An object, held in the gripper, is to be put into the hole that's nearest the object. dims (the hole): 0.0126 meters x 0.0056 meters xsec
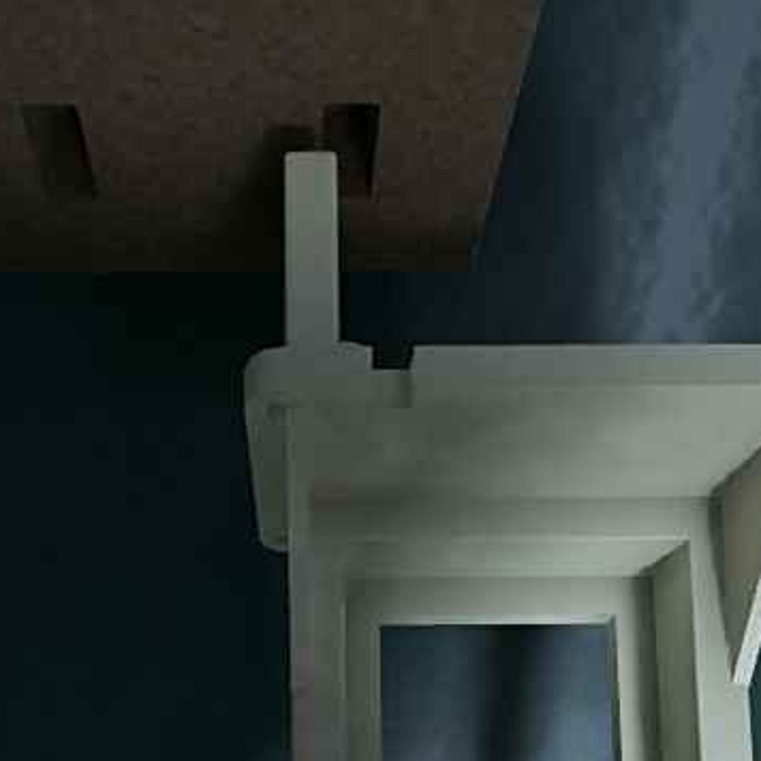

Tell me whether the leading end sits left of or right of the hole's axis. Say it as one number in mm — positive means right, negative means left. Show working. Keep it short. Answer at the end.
Leading end at [310, 193], hole at [348, 153]
Gap along the axis ≈ 5.7 mm
Pushed straight in, it lands at [308, 142]
Its miss has a component of 39.6 px left
Scale that way ≈ 9.8 px/mm
Offset = 39.6 / 9.8 = 4.0 mm
Final answer: -4.0

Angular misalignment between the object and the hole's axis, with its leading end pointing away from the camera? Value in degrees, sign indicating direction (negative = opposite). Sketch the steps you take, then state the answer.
If it were straight, the object would be seen about 51° from end-on
It's seen about 52° from end-on
Its tail end leans 52 - 51 = 1° away from the camera, so its leading end points toward the camera
Final answer: -1

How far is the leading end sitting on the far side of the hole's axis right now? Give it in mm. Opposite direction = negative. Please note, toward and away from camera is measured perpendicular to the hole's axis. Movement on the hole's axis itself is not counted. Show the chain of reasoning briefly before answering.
Leading end at [310, 193], hole at [348, 153]
Gap along the axis ≈ 5.7 mm
Pushed straight in, it lands at [308, 142]
Its miss has a component of 13.4 px toward the camera
Scale that way ≈ 7.55 px/mm
Offset = 13.4 / 7.55 = 1.8 mm
Final answer: -1.8

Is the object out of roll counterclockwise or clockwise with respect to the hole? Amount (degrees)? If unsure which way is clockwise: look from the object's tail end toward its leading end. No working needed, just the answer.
1° counterclockwise

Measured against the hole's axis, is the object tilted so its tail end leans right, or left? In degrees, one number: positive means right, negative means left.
-1

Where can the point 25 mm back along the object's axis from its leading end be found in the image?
[312, 429]

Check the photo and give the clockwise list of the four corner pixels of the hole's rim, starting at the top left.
[323, 103], [381, 103], [370, 197], [319, 198]

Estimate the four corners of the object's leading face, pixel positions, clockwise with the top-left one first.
[283, 148], [336, 148], [333, 233], [286, 233]

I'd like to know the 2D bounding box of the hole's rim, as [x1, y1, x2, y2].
[319, 103, 381, 198]

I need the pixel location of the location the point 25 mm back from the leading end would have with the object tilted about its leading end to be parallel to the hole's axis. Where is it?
[317, 426]
